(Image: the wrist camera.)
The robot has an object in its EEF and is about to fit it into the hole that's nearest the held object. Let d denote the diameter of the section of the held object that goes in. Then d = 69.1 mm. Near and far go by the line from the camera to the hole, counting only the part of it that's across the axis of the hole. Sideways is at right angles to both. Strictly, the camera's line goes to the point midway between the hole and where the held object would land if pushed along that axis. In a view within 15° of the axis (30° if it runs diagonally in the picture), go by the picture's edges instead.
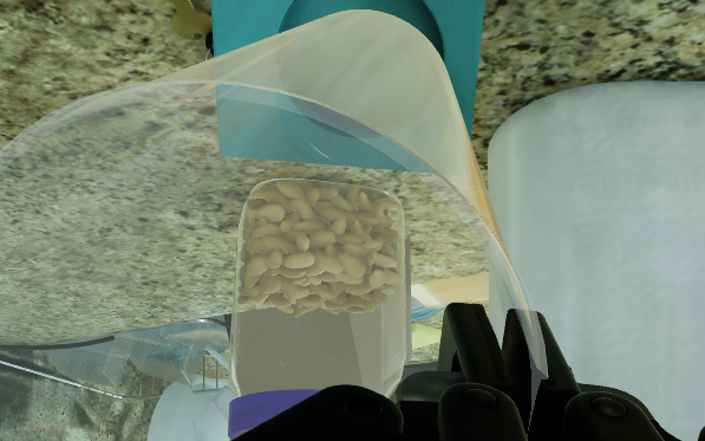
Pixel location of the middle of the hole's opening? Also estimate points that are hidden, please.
[358, 58]
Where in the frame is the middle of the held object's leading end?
[363, 95]
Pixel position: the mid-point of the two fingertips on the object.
[488, 348]
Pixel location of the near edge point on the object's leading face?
[400, 21]
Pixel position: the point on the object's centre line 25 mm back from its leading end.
[354, 116]
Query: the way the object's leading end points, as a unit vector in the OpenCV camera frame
[0.17, -0.44, 0.88]
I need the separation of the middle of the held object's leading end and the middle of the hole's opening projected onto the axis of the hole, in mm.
27.4
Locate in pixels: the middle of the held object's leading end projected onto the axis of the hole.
[348, 78]
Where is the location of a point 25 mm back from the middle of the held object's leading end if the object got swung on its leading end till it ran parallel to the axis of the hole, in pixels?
[353, 117]
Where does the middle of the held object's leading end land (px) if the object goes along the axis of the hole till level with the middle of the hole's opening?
[372, 74]
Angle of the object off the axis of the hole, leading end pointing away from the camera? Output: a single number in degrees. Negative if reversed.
1.3
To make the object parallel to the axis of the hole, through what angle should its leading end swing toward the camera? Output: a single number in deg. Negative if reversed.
1.3
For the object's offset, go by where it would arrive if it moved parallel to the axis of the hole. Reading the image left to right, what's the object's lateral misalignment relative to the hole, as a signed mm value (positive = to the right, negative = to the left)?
+8.3 mm
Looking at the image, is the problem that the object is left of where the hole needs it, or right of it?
It's right of it.
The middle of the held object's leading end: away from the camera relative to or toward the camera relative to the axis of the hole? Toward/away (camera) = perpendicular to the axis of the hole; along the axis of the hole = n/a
Away
